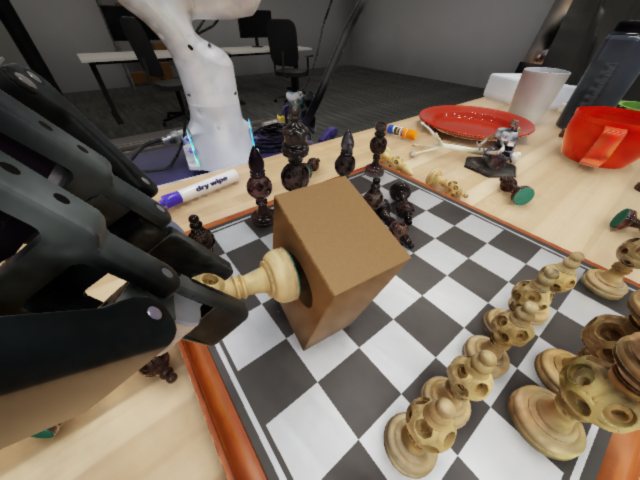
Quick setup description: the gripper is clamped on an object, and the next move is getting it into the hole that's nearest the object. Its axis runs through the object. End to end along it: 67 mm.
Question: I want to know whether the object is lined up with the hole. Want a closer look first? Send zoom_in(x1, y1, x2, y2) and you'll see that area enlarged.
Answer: zoom_in(200, 200, 340, 340)
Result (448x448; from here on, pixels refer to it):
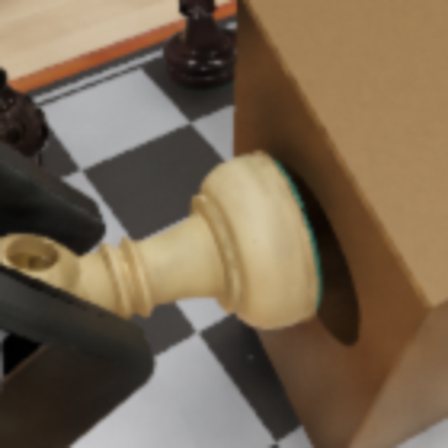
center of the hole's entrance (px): (312, 254)
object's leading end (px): (285, 234)
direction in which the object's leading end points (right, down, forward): [0.86, -0.23, 0.45]
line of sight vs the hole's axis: 75°
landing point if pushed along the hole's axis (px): (304, 226)
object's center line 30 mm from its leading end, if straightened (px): (105, 310)

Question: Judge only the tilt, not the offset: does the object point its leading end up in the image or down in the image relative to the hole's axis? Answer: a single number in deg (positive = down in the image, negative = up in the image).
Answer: 5

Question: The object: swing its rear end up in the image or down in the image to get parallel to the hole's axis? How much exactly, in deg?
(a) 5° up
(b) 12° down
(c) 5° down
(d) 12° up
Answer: c

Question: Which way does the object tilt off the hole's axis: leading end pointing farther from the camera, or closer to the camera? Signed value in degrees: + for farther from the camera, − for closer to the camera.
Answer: 4

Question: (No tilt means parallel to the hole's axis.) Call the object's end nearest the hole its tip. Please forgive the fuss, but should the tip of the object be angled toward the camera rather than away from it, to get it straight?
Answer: Yes
